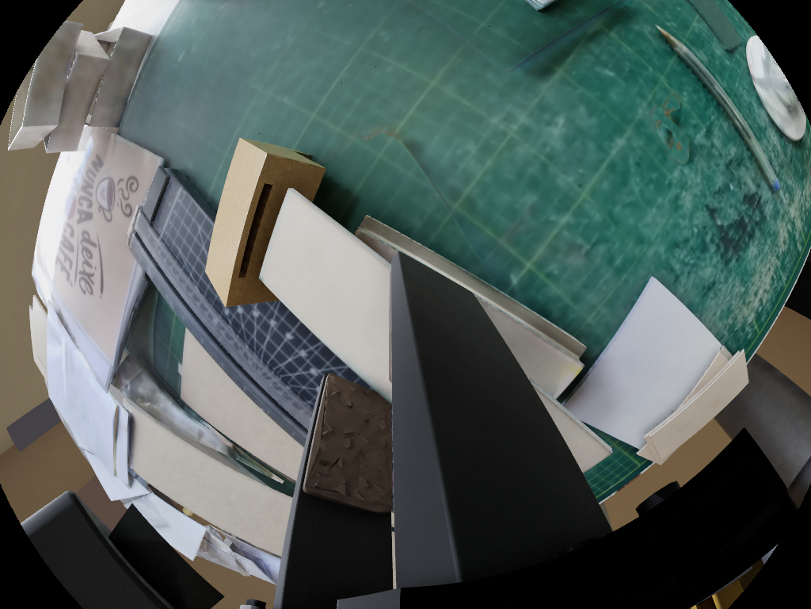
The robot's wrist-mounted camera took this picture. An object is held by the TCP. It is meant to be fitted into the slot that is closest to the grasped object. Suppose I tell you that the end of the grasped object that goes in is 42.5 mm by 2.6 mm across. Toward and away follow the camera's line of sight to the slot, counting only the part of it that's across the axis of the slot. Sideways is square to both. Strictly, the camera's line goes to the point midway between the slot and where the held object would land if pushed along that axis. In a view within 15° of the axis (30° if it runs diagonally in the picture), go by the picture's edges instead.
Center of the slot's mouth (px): [253, 233]
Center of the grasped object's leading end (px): [272, 235]
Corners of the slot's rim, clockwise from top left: [264, 183], [272, 184], [245, 277], [237, 277]
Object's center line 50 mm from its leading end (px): [361, 315]
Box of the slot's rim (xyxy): [237, 183, 272, 277]
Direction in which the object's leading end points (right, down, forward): [-0.76, -0.62, 0.20]
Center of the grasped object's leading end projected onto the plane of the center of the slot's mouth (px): [261, 223]

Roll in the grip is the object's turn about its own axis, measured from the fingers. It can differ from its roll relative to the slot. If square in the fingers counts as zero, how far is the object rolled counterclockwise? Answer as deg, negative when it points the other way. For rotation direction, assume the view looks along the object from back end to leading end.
7

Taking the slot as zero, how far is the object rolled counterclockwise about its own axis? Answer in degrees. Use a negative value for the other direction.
5

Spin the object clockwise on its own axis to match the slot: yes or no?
Yes

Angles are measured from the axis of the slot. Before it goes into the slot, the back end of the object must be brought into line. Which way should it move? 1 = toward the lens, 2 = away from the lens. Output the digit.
1

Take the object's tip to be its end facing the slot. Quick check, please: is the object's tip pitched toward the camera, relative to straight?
Yes
